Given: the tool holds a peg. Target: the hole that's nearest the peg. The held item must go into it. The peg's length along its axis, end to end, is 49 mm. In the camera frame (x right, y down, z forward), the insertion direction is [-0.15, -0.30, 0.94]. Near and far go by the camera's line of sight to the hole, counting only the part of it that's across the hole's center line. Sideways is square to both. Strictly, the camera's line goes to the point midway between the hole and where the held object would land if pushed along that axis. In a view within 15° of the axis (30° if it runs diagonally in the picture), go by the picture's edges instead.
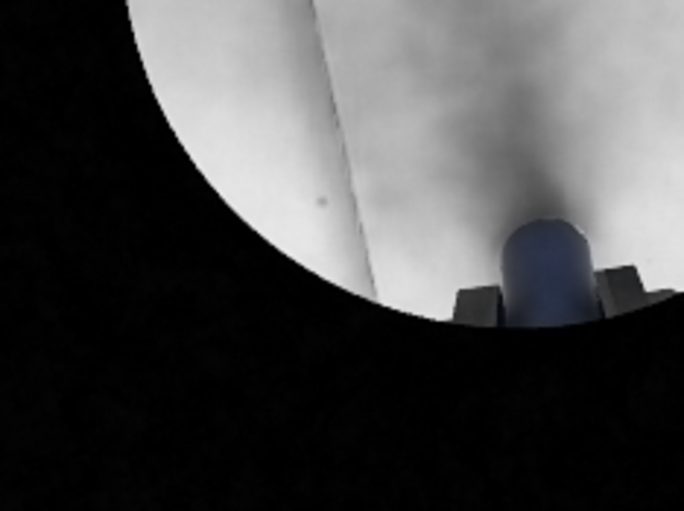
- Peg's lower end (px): (545, 257)
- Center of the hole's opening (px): (546, 262)
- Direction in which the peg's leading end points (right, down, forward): [0.01, -0.45, 0.89]
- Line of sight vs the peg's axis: 30.9 deg
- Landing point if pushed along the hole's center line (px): (542, 252)
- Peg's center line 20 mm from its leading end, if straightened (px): (572, 301)

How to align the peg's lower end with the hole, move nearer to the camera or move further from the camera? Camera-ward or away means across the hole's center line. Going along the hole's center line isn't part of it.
Further

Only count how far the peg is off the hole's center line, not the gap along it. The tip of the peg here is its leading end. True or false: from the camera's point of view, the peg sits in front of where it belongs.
True

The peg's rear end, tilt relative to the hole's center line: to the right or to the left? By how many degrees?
Left, 12.5 deg

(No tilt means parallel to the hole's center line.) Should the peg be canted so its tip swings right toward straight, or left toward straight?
Left

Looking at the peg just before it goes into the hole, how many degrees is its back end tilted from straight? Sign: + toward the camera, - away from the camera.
-3.9°

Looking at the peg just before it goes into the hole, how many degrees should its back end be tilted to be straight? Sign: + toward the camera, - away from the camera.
+3.9°
